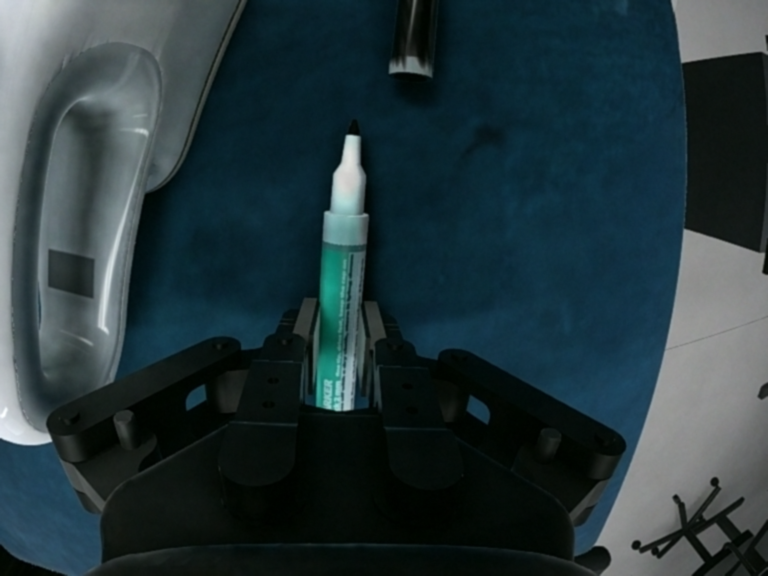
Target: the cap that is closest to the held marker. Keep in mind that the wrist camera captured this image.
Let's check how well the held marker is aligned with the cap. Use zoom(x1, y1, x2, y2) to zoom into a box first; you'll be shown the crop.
zoom(270, 0, 510, 240)
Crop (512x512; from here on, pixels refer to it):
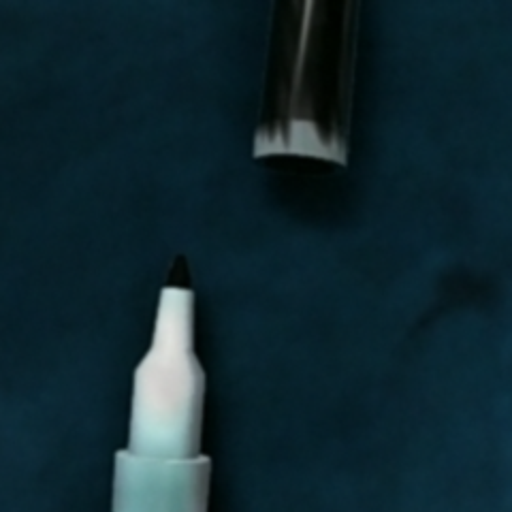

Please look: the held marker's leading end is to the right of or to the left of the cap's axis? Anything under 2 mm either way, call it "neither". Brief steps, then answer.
Leading end at (181, 255), cap at (299, 166)
Gap along the axis ≈ 17.7 mm
Pushed straight in, it lands at (191, 154)
Its miss has a component of 108.8 px to the left
Scale that way ≈ 6.02 px/mm
Offset = 108.8 / 6.02 = 18.1 mm
Final answer: Left

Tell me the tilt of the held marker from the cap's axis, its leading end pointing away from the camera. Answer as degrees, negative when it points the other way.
1
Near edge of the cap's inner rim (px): (302, 157)
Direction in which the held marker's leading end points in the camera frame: [0.09, -0.95, -0.29]
